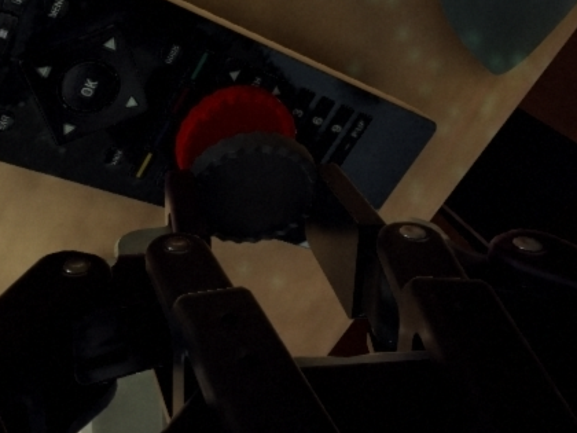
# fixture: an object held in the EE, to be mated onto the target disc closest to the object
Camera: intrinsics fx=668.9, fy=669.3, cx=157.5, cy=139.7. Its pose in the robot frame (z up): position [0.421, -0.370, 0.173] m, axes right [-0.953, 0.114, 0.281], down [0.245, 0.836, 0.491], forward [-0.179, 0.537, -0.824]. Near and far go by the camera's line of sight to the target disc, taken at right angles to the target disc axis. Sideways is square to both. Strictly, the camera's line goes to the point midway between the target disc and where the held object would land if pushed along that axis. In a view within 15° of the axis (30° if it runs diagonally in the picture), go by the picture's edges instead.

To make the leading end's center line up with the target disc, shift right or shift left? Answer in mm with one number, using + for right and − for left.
3
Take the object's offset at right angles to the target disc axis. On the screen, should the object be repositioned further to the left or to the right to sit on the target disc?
It should be repositioned further to the right.
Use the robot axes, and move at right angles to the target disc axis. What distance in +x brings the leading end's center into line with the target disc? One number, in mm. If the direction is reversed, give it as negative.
-3
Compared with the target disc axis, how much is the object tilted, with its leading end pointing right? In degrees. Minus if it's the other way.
16
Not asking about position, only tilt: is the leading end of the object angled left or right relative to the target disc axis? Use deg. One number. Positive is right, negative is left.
16
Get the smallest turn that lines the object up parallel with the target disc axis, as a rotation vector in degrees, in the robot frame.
[7, -14, 0]
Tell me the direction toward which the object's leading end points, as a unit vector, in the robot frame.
[-0.24, -0.12, -0.96]
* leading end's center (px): (249, 181)
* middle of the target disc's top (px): (240, 149)
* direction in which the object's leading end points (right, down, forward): [-0.06, -0.63, 0.77]
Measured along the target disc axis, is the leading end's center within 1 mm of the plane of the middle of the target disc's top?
no
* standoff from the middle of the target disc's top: 14 mm
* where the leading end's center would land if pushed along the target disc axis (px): (229, 153)
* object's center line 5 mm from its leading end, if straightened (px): (257, 192)
